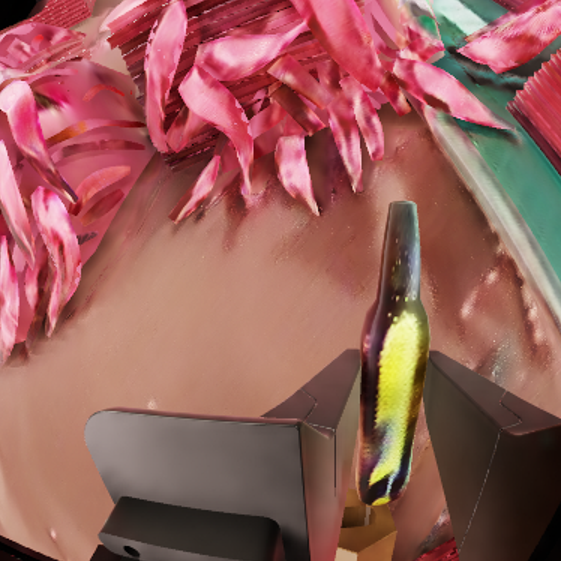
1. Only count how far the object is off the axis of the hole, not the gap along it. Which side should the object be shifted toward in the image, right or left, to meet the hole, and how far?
Left, 11 mm
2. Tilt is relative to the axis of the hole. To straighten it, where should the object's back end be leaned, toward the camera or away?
It should be leaned away from the camera.
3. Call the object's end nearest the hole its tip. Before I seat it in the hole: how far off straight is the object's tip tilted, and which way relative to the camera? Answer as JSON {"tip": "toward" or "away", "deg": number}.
{"tip": "away", "deg": 14}
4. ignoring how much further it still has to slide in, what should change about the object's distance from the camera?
make it closer
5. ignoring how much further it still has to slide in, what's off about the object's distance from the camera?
it's too far
